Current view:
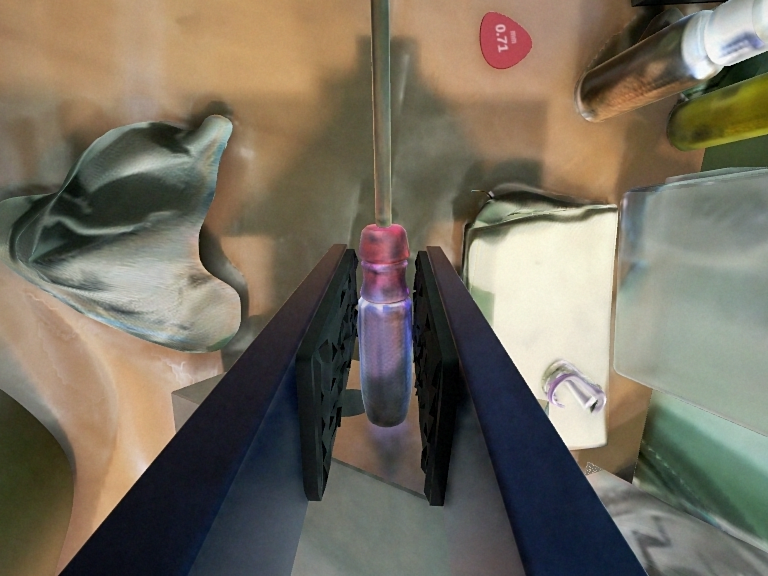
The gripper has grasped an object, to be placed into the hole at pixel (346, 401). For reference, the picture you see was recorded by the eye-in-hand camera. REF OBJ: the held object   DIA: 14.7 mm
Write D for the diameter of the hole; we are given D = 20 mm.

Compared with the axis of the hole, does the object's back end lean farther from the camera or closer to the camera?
closer
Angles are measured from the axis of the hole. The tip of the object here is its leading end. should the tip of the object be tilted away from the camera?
no
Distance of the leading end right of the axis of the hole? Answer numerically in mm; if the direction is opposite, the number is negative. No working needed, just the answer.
12.5
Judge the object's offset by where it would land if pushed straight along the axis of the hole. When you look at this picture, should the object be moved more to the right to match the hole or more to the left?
left
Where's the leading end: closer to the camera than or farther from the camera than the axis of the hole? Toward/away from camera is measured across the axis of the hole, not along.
closer
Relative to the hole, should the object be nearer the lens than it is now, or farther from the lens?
Farther
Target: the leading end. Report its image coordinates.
(386, 415)
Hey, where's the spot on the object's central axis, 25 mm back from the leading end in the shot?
(385, 342)
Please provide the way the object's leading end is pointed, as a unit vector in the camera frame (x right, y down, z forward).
[0.02, 0.93, 0.36]
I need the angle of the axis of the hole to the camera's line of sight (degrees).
64
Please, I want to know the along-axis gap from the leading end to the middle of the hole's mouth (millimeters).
1.4
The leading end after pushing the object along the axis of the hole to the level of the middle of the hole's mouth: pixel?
(387, 420)
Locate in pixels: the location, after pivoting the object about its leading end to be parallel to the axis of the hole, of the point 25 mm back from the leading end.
(384, 334)
